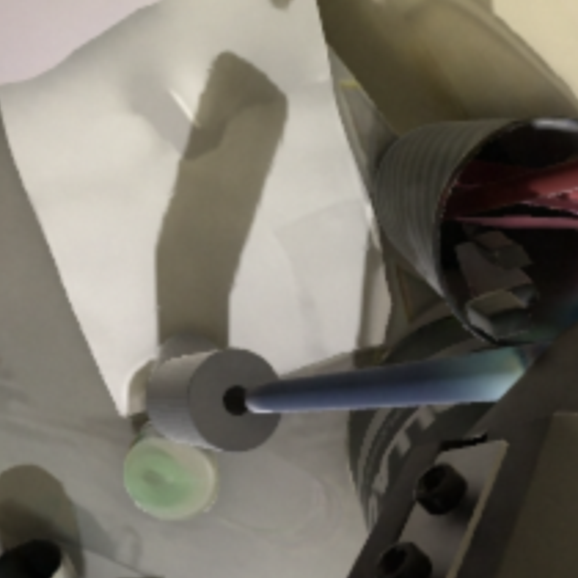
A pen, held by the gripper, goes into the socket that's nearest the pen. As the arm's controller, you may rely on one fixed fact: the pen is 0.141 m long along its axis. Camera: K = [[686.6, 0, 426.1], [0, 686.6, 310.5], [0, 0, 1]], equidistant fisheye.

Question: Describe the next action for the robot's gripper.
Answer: Shift the pen 0.8 mm down in the image and 2.1 mm farther from the camera. Then guide it straight in.
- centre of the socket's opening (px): (237, 400)
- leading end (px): (256, 398)
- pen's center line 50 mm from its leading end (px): (348, 389)
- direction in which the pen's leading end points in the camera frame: [-0.62, 0.14, 0.77]
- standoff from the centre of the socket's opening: 20.3 mm
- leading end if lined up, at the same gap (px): (263, 400)
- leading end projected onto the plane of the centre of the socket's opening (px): (231, 398)
